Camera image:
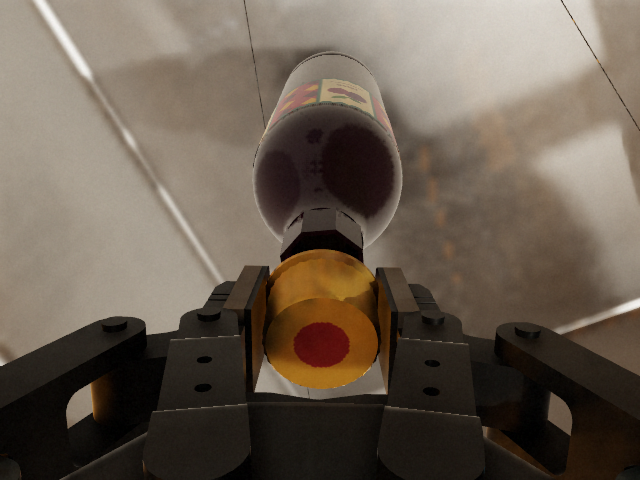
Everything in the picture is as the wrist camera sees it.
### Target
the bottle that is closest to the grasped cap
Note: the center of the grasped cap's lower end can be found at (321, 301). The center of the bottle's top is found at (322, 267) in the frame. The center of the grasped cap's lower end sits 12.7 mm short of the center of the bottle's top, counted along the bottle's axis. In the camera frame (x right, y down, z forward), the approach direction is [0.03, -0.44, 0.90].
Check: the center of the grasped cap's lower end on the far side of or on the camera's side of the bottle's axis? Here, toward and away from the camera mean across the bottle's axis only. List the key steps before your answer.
Leading end at (321, 301), bottle at (322, 267)
Gap along the axis ≈ 12.7 mm
Pushed straight on, it lands at (323, 278)
Its miss has a component of 10.7 px away from the camera
Scale that way ≈ 2.91 px/mm
Offset = 10.7 / 2.91 = 3.7 mm
Answer: Far side

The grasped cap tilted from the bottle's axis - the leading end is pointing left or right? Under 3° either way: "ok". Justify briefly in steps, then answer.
Leading end at (321, 301)
10 mm back along its center line: (321, 322)
If it were straight, that would be at (320, 321)
The difference has a component of 1.0 px right
At about 3.78 px/mm, that's 1.0 / 3.78 = 0.3 mm
Its tail end leans asin(0.3 / 10) = 2° that way, so its leading end points left
Answer: ok
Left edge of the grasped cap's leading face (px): (263, 298)
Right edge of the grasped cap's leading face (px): (380, 303)
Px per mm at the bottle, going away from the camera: 2.9
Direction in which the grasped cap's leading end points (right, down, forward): [0.01, -0.45, 0.89]
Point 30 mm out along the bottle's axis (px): (319, 326)
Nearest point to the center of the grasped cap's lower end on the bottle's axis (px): (321, 289)
